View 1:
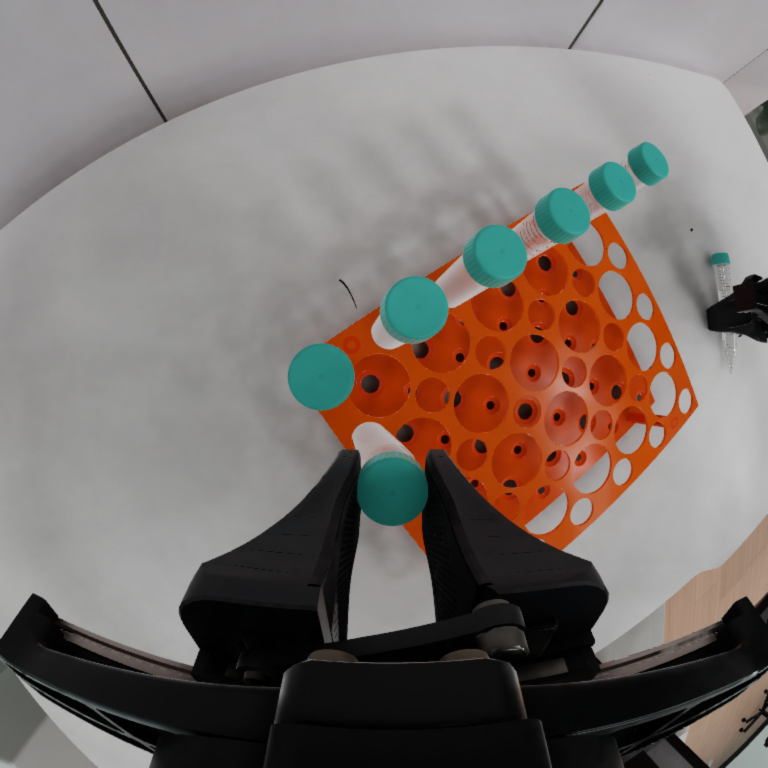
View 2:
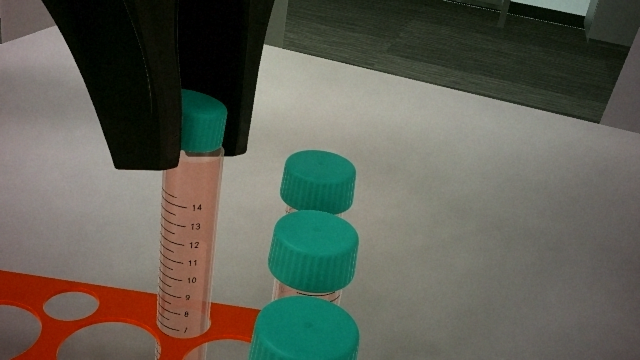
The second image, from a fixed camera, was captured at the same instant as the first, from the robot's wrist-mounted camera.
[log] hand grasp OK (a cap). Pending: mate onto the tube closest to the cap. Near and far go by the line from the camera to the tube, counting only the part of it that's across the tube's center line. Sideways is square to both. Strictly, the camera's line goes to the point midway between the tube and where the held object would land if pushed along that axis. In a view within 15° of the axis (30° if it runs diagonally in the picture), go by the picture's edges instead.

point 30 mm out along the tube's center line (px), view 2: (201, 45)
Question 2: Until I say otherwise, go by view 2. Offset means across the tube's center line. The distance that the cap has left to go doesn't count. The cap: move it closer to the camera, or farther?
Closer
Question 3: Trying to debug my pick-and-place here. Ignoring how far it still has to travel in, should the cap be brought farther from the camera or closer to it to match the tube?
Closer
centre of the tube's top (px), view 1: (390, 470)
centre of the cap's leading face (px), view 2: (184, 136)
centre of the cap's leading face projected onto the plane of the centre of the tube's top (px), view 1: (390, 482)
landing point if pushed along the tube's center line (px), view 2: (184, 143)
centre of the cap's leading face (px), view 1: (391, 485)
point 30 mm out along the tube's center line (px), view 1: (408, 500)
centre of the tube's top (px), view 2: (194, 148)
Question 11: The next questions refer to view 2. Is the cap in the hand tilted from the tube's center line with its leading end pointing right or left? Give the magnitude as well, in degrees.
left, 7 degrees
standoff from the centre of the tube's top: 2 mm
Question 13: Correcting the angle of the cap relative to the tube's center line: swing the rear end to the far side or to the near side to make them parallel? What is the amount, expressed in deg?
near side, 2 degrees
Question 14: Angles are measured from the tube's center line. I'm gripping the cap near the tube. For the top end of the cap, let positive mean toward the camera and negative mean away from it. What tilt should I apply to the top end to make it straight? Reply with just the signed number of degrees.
2
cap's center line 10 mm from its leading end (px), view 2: (191, 103)
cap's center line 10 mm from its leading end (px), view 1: (392, 492)
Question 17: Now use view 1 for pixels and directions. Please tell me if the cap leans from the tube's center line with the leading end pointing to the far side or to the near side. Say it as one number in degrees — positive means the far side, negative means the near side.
6
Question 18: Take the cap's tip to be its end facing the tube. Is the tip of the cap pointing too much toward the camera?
No
